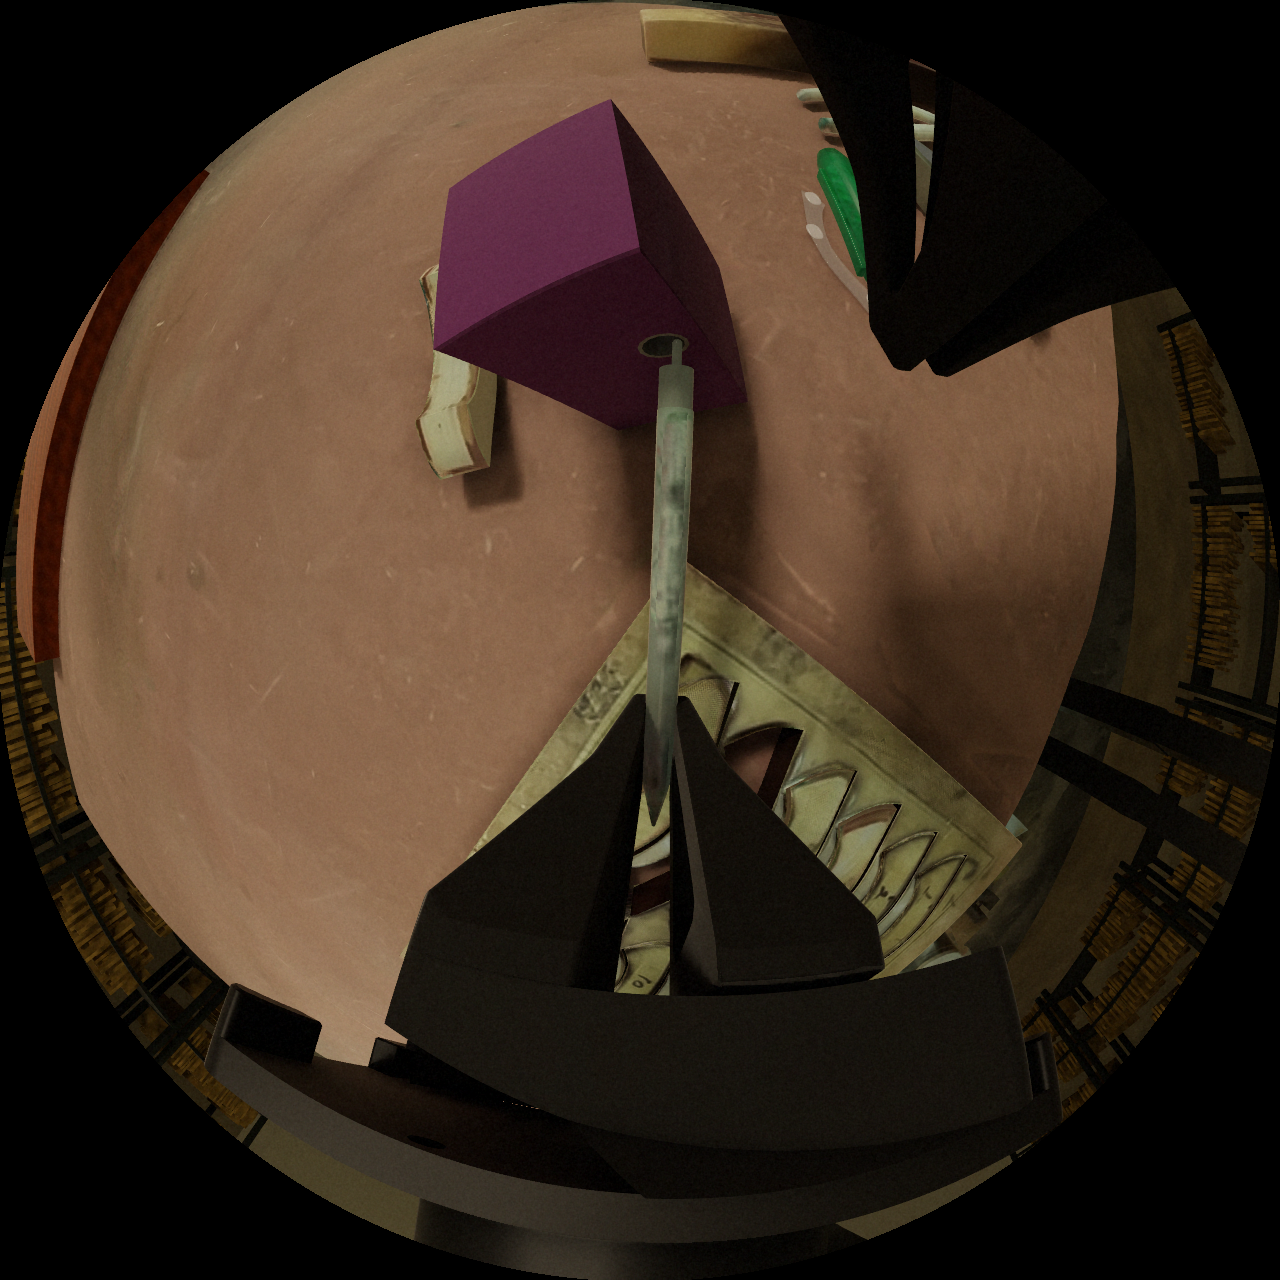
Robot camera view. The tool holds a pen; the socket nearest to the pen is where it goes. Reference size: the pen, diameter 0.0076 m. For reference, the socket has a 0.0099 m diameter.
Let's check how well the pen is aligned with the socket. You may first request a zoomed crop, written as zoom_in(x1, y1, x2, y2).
zoom_in(550, 270, 800, 520)
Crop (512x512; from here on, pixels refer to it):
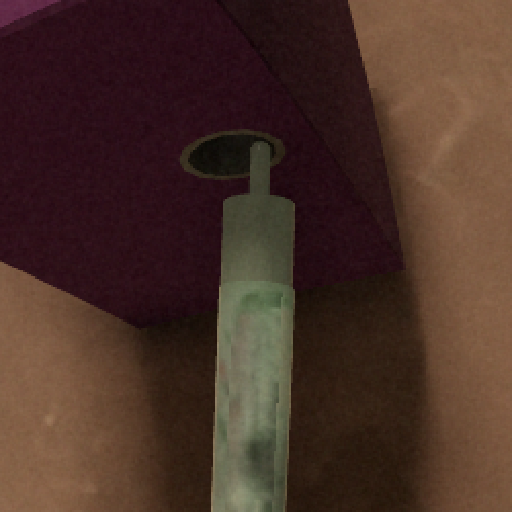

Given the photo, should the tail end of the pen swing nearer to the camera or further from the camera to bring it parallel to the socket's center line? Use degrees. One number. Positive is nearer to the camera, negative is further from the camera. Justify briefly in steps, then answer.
If it were straight, the pen would be seen about 60° from end-on
It's seen about 68° from end-on
Its tail end leans 68 - 60 = 8° further from the camera, so its leading end points nearer to the camera
Answer: 8

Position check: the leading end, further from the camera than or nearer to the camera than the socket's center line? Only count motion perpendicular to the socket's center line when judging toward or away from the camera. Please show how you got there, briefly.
Leading end at (261, 142), socket at (232, 155)
Gap along the axis ≈ 3.2 mm
Pushed straight in, it lands at (256, 118)
Its miss has a component of 34.3 px nearer to the camera
Scale that way ≈ 4.39 px/mm
Offset = 34.3 / 4.39 = 7.8 mm
Answer: Nearer

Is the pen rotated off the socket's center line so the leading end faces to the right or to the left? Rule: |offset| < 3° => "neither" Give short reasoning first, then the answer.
Leading end at (261, 142)
30 mm back along its center line: (251, 416)
If it were straight, that would be at (301, 408)
The difference has a component of 50.3 px to the left
At about 10.14 px/mm, that's 50.3 / 10.14 = 5.0 mm
Its tail end leans asin(5.0 / 30) = 10° that way, so its leading end points to the right
Answer: Right
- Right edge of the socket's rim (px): (276, 150)
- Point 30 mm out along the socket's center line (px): (267, 399)
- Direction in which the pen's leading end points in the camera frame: [0.04, -0.95, -0.30]
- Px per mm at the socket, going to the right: 8.9
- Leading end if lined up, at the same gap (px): (236, 178)
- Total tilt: 13°
